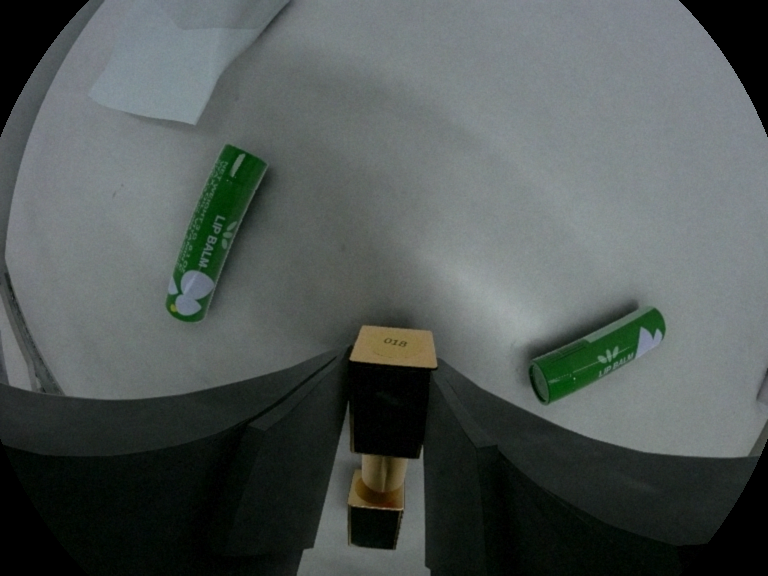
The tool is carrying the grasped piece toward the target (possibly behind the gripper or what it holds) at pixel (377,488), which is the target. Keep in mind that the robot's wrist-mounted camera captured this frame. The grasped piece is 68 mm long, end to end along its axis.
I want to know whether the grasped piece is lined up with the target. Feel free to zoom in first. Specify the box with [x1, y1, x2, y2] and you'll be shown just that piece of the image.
[250, 290, 500, 540]
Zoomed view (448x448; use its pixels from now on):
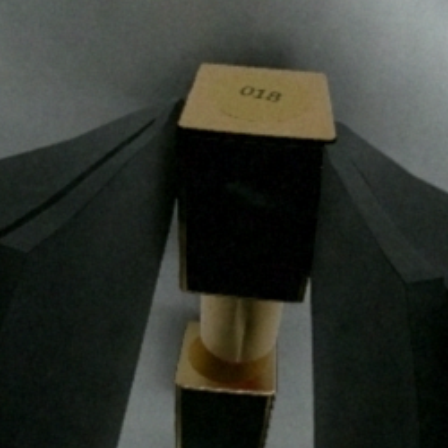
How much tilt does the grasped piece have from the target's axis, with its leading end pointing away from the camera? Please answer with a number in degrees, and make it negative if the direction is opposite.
+9.3
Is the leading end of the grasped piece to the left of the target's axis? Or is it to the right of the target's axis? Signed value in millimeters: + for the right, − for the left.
+2
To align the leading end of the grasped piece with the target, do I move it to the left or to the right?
Left
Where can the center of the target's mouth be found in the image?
[228, 354]
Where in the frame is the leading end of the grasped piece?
[237, 344]
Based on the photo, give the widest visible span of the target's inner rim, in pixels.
81 px
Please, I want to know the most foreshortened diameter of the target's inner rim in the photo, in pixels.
55 px
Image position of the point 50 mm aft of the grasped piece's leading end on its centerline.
[252, 185]
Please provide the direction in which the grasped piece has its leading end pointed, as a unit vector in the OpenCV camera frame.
[-0.06, 0.96, 0.28]
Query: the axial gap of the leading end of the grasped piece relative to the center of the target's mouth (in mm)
5 mm
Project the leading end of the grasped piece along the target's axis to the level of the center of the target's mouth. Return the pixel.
[236, 356]
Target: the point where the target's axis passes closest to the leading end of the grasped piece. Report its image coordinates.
[229, 342]
